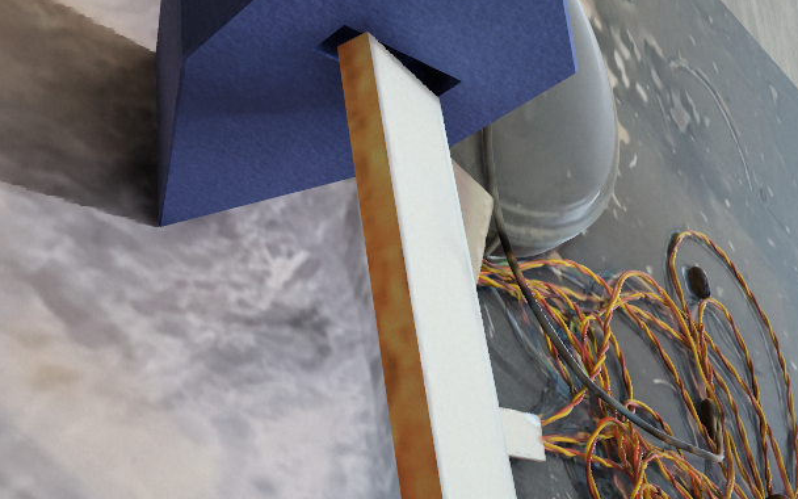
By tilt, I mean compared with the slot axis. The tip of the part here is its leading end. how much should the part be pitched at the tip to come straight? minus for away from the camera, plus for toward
-2°
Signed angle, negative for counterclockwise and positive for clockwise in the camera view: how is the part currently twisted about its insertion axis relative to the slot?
17°
